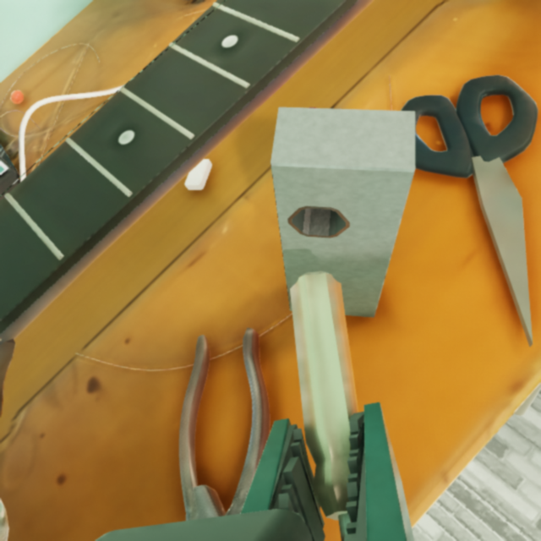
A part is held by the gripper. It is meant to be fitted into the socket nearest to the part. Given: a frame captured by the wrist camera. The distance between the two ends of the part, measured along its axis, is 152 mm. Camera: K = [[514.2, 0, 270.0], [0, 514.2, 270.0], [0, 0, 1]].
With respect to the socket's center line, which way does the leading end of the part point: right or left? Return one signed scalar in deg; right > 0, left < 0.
-10
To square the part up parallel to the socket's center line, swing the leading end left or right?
Right
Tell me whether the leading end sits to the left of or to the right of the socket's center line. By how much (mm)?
0.3 mm right
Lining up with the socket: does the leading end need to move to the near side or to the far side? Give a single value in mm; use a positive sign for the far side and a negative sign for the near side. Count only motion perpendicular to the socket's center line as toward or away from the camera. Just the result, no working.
-1.7
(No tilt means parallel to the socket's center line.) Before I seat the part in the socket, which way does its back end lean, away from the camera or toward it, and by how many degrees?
Toward the camera, by 12 degrees.
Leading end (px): (314, 280)
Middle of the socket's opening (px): (318, 222)
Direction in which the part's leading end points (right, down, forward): [-0.06, -0.79, 0.61]
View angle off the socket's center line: 59°
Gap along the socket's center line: 20.0 mm
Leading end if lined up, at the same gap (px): (313, 277)
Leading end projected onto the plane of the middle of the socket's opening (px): (319, 225)
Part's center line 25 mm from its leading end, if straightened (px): (307, 357)
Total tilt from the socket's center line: 16°
